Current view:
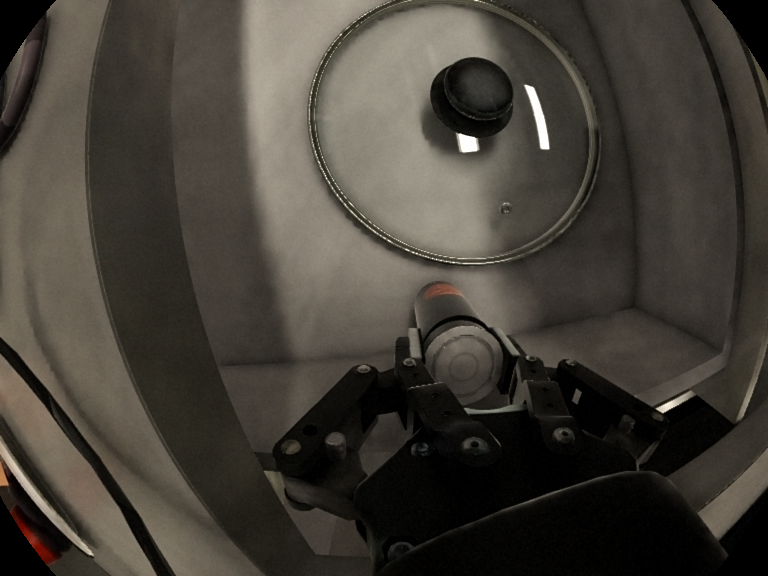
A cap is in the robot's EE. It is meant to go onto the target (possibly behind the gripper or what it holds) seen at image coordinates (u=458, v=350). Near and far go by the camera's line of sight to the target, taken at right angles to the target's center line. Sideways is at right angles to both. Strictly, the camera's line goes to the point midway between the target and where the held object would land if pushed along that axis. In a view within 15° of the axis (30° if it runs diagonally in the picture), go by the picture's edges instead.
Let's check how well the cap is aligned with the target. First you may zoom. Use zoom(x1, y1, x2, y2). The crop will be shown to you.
zoom(370, 270, 520, 420)
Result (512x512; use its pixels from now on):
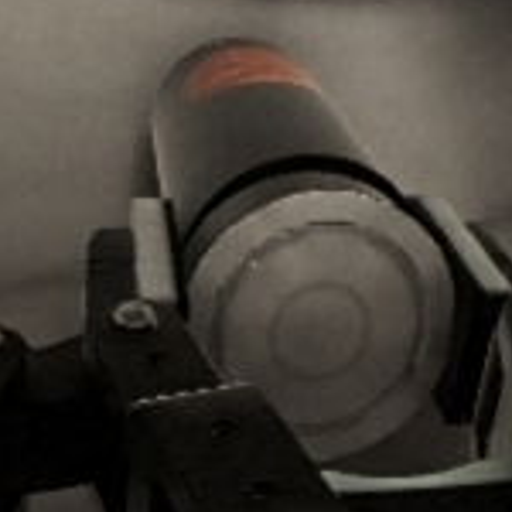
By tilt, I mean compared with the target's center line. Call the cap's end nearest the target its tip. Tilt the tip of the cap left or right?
Right
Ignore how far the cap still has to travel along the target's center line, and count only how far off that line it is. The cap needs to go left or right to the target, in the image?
Right
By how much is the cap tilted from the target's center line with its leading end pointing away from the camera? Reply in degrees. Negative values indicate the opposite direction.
7
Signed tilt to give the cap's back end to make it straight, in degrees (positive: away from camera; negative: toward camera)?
+7°
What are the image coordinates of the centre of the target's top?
(302, 274)
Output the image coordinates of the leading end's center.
(302, 303)
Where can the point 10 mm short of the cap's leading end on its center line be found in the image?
(316, 326)
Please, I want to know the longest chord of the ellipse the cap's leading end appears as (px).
268 px
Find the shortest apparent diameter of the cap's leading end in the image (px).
242 px
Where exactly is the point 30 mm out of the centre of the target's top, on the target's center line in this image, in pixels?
(341, 370)
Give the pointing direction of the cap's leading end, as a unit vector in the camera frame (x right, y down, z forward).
[0.03, -0.09, 1.00]
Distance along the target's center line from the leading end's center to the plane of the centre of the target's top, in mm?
8.6 mm
